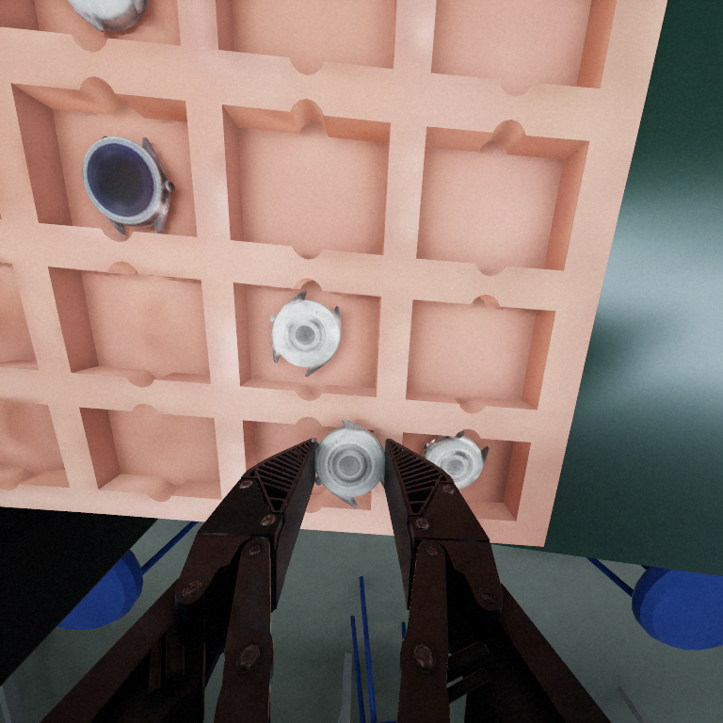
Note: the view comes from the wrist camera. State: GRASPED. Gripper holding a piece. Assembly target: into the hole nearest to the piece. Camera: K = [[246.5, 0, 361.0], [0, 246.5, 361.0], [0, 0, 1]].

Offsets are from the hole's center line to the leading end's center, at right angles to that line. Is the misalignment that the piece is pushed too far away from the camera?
No
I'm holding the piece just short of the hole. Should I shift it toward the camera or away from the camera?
I should shift it away from the camera.
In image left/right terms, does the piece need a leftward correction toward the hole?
Yes
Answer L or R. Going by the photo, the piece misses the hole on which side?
R
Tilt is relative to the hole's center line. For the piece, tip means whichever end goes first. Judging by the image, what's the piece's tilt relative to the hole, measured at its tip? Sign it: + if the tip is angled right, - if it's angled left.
2°
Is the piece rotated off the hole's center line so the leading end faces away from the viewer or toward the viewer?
Away
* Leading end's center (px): [350, 457]
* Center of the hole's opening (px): [309, 466]
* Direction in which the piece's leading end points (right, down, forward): [0.00, -0.05, 1.00]
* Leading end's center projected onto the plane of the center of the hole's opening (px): [351, 450]
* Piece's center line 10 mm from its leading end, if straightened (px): [349, 468]
